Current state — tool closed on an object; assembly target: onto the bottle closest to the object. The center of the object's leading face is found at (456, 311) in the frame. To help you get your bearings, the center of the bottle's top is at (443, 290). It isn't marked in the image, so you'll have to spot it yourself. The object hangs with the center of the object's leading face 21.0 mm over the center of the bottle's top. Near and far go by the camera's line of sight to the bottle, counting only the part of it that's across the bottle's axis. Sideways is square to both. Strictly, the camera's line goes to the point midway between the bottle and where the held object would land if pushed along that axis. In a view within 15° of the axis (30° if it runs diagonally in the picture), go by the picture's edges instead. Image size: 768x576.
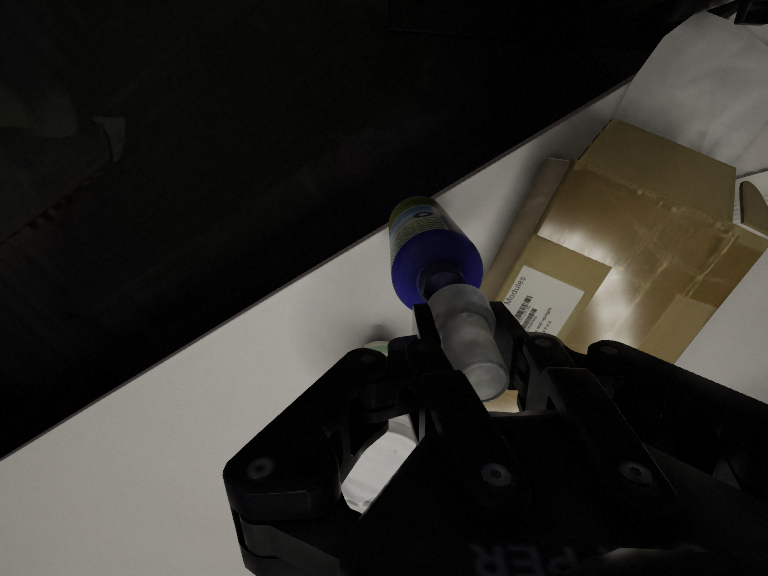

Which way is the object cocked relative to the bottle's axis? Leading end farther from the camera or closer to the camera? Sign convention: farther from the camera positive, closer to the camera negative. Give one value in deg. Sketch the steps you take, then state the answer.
Leading end at (456, 311)
30 mm back along its center line: (472, 354)
If it were straight, that would be at (471, 346)
The difference has a component of 7.7 px farther from the camera
At about 2.29 px/mm, that's 7.7 / 2.29 = 3.4 mm
Its rear end leans asin(3.4 / 30) = 7° that way, so its leading end points closer to the camera
Answer: -7
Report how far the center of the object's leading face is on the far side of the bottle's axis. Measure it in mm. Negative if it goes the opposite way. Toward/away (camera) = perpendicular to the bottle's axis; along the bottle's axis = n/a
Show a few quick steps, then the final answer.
Leading end at (456, 311), bottle at (443, 290)
Gap along the axis ≈ 21.0 mm
Pushed straight on, it lands at (448, 293)
Its miss has a component of 4.9 px farther from the camera
Scale that way ≈ 1.84 px/mm
Offset = 4.9 / 1.84 = 2.7 mm
Answer: +2.7
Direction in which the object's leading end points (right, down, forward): [-0.02, -0.48, 0.88]
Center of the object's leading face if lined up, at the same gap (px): (451, 308)
